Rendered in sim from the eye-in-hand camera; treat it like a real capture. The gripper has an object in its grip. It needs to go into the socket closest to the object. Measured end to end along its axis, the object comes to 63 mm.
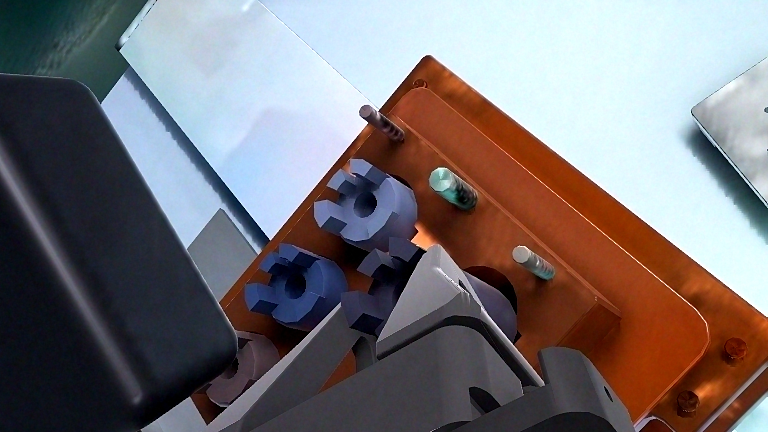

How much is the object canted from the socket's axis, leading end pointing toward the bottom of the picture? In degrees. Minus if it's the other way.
+1

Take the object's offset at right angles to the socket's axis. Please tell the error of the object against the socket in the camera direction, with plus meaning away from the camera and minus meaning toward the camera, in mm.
-1.7 mm

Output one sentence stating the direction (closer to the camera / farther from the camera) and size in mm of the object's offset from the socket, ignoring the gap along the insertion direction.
The object is 1.7 mm closer to the camera.

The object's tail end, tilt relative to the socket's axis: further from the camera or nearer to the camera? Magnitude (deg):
Further, 1°

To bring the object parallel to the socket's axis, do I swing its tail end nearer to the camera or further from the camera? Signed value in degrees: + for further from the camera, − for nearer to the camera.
-1

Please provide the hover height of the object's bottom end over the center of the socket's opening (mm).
1.7 mm

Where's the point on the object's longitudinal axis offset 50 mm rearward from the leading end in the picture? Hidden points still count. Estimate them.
[407, 299]

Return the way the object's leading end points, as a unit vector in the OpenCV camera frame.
[0.50, 0.29, 0.81]

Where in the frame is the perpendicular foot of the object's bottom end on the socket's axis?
[479, 309]

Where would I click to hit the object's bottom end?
[477, 328]

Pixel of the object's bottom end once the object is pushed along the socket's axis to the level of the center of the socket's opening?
[479, 329]

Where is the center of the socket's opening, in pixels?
[481, 310]
